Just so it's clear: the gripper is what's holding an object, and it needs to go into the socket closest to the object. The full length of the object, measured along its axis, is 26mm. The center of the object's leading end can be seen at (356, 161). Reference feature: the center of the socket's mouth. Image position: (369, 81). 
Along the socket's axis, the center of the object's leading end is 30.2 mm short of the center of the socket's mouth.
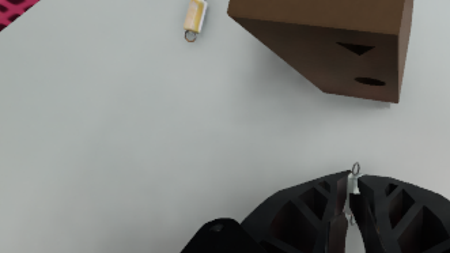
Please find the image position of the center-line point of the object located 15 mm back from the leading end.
(354, 198)
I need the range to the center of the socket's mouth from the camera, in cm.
11.3 cm
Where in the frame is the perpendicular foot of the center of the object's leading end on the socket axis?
(355, 162)
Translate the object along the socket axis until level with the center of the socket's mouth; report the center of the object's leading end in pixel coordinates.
(369, 85)
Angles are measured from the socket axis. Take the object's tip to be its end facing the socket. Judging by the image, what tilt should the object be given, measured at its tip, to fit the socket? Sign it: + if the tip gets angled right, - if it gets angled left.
7°
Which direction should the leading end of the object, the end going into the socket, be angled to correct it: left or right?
right
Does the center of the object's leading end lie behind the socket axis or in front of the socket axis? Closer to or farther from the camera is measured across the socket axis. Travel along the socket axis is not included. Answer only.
Behind
